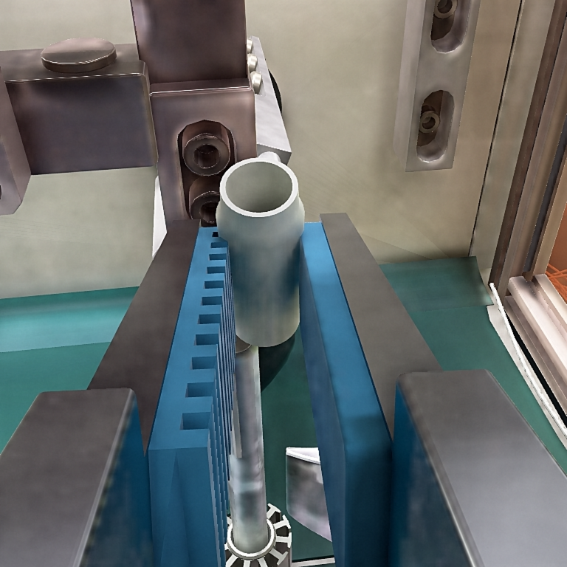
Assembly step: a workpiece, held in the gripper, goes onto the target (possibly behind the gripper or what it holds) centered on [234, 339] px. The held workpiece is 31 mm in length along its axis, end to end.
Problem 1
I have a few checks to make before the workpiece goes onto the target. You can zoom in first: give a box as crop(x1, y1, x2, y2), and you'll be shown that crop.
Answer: crop(90, 80, 430, 420)
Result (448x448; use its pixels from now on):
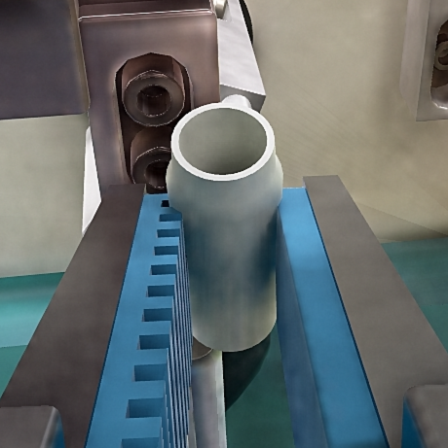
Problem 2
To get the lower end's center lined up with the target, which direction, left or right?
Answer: left
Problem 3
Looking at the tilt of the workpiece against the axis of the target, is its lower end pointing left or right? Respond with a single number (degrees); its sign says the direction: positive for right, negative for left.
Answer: 1
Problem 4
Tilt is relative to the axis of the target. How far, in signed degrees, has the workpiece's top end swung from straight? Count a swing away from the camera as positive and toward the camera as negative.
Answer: -18°
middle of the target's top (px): (190, 341)
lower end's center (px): (230, 312)
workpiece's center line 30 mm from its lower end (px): (222, 144)
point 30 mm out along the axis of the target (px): (172, 124)
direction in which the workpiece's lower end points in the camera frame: [0.00, 0.54, 0.84]
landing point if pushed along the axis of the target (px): (231, 337)
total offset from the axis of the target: 5.0 mm
